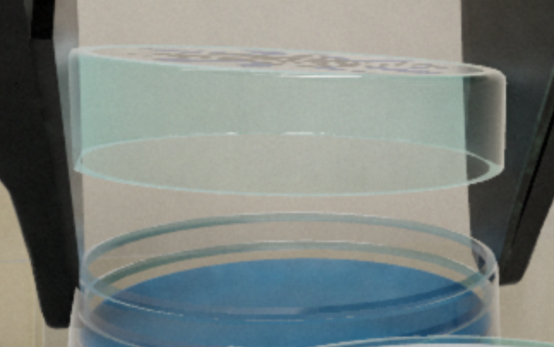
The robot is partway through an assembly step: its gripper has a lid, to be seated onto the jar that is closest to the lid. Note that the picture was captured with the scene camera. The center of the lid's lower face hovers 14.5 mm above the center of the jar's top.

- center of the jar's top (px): [298, 251]
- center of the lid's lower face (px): [298, 159]
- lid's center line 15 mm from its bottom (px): [298, 65]
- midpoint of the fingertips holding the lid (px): [290, 242]
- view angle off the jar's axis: 75 deg
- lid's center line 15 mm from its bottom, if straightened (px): [298, 65]
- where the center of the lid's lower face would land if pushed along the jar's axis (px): [297, 246]

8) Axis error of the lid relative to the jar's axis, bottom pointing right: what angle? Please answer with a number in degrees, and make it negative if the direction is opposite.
0

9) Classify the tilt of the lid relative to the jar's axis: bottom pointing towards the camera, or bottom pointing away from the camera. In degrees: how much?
towards, 1 deg

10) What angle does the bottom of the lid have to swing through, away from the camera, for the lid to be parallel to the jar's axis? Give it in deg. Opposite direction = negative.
+1

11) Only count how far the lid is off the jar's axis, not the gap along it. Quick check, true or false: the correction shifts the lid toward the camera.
True

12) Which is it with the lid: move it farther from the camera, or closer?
Move it closer to the camera, 3.1 mm.
